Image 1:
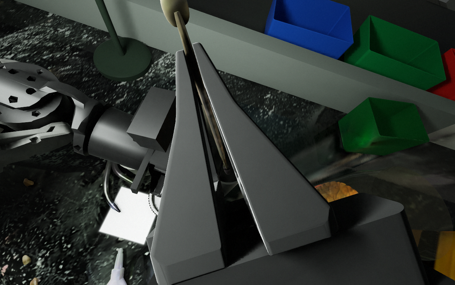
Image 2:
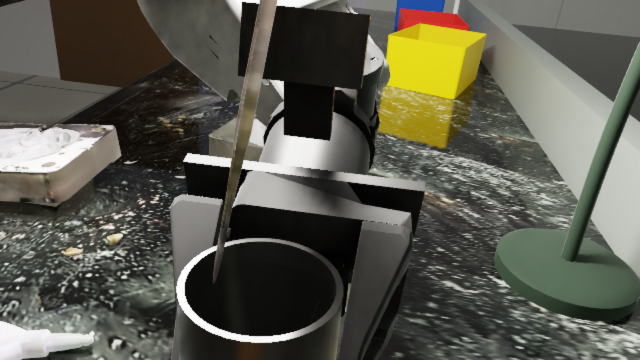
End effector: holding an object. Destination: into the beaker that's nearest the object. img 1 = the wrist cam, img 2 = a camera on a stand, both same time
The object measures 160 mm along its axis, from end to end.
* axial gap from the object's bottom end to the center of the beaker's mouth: 0.000 m
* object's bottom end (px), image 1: (228, 174)
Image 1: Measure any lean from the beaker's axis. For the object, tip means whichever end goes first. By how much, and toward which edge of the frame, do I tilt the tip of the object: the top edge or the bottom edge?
10° toward the top edge
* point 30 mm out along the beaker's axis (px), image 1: (233, 153)
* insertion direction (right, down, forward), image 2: [-0.08, 0.90, 0.44]
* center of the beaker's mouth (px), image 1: (227, 162)
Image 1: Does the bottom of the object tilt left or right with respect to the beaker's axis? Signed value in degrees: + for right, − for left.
17
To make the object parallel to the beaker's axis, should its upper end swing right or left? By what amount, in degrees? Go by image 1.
17° right
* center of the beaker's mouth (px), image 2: (261, 282)
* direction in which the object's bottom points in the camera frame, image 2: [-0.20, 0.97, 0.13]
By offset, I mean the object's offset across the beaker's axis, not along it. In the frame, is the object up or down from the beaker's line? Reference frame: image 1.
It's down from the line in the frame.
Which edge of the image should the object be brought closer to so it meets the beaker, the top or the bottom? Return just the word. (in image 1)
top
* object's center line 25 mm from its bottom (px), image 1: (225, 164)
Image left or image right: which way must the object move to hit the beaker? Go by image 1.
Image left
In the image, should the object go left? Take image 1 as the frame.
Yes
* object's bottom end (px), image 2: (213, 284)
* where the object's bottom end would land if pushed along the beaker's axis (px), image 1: (228, 175)
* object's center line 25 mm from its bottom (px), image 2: (229, 196)
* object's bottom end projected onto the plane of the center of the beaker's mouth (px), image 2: (213, 285)
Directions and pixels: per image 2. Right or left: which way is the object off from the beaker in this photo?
It's off to the left.
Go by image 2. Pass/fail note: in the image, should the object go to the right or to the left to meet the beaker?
To the right
